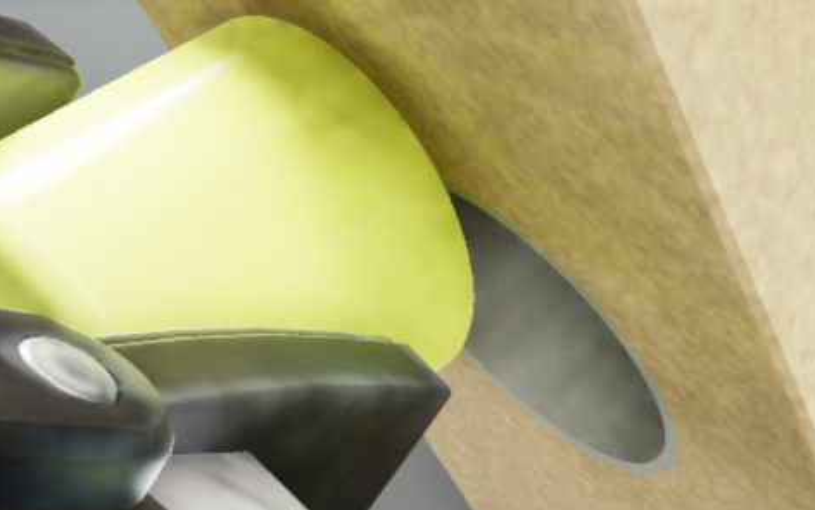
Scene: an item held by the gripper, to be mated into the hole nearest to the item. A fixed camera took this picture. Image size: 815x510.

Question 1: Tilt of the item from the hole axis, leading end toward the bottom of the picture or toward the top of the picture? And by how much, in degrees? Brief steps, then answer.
Leading end at (332, 201)
20 mm back along its center line: (128, 325)
If it were straight, that would be at (145, 374)
The difference has a component of 43.2 px toward the top of the picture
At about 14.13 px/mm, that's 43.2 / 14.13 = 3.1 mm
Its tail end leans asin(3.1 / 20) = 9° that way, so its leading end points toward the bottom of the picture
Final answer: down, 9 degrees
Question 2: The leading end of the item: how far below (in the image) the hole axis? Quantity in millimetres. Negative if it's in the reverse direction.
-17.5
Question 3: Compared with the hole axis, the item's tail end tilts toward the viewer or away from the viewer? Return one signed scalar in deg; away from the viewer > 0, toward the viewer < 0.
-14
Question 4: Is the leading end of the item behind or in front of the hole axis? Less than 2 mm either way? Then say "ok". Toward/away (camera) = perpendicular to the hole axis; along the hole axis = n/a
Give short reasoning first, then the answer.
Leading end at (332, 201), hole at (521, 326)
Gap along the axis ≈ 5.8 mm
Pushed straight in, it lands at (384, 154)
Its miss has a component of 21.0 px toward the viewer
Scale that way ≈ 3.91 px/mm
Offset = 21.0 / 3.91 = 5.4 mm
Final answer: in front
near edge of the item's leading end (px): (410, 125)
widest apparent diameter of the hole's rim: 385 px
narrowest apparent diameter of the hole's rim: 119 px
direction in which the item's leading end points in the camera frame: [0.61, -0.55, 0.57]
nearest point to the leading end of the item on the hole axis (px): (474, 373)
